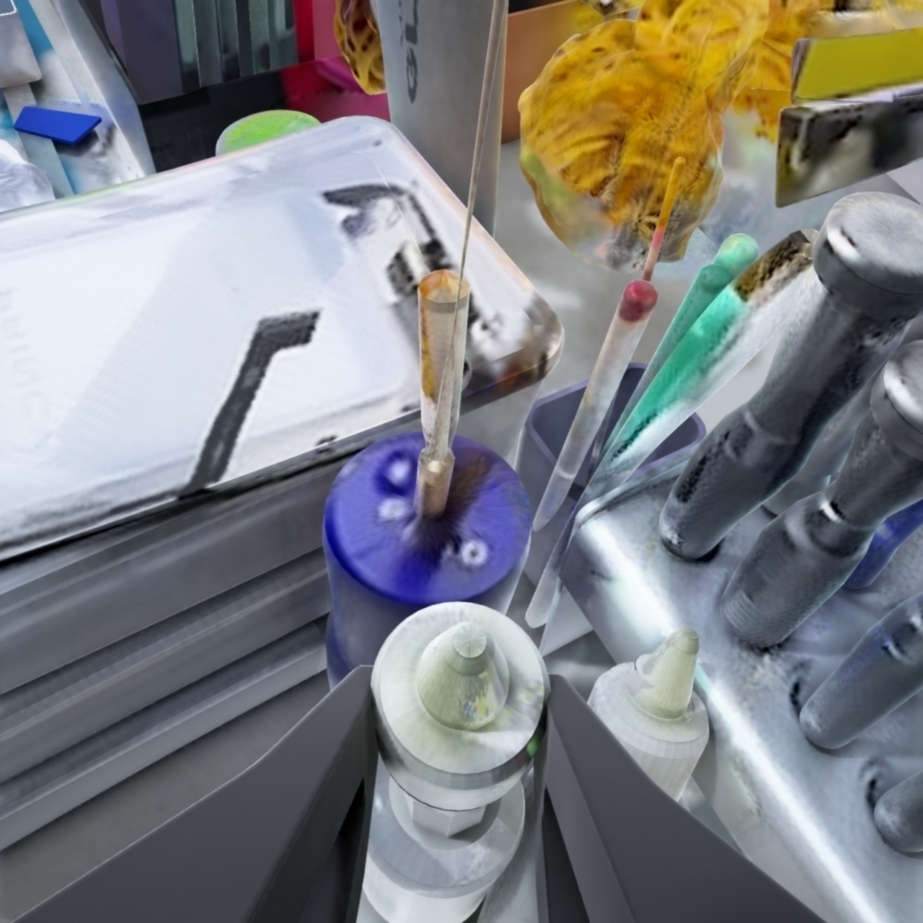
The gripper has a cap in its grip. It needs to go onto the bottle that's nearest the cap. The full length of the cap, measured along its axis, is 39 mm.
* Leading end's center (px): [453, 727]
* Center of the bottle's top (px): [450, 762]
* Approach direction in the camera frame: [-0.06, 0.56, 0.82]
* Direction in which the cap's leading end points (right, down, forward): [-0.03, 0.51, 0.86]
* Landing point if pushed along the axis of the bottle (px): [444, 783]
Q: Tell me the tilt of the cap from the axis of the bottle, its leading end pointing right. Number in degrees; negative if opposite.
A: 1.5
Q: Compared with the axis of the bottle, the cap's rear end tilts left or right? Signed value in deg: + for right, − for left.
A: -1.5
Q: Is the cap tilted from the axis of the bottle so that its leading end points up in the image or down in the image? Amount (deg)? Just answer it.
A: Up, 3.3°
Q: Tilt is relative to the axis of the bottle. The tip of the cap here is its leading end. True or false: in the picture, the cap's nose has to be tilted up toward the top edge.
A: False
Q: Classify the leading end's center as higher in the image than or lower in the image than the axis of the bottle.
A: Lower
